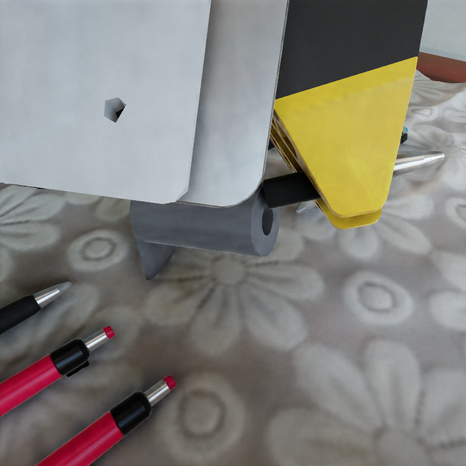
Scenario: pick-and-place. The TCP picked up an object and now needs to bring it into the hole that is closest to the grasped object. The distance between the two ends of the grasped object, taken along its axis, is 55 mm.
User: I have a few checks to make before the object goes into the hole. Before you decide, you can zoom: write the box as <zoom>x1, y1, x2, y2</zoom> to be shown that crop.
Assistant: <zoom>200, 100, 340, 240</zoom>
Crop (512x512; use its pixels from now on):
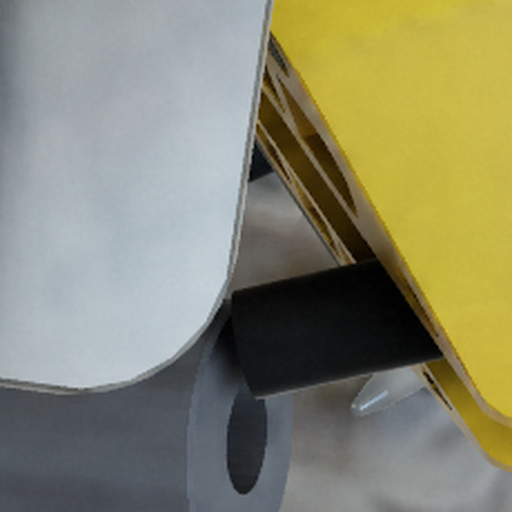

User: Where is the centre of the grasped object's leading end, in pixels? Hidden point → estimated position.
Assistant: [246, 345]

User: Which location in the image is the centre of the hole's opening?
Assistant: [248, 438]

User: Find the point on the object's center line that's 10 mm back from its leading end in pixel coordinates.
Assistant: [349, 321]

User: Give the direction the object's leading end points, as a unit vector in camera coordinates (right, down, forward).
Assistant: [-0.94, 0.19, 0.29]

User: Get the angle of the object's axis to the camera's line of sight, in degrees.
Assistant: 80°

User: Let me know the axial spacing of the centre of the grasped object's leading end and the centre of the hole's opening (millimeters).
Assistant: 2 mm

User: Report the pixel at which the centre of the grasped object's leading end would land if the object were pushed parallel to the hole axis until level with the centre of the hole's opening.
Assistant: [225, 344]

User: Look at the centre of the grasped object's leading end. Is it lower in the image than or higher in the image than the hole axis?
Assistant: Higher

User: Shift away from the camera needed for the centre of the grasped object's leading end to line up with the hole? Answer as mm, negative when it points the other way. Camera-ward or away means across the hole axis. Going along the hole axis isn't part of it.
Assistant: 8

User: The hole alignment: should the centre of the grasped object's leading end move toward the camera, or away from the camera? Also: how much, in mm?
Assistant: Away, 8 mm

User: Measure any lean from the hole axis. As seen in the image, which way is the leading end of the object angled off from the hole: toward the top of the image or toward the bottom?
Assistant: bottom

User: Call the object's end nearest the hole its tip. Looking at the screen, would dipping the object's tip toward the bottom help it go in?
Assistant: No

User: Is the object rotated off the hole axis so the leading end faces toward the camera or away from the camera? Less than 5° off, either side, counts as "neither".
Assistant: Toward

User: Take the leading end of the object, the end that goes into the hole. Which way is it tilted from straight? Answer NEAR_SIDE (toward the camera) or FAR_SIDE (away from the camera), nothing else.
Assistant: NEAR_SIDE
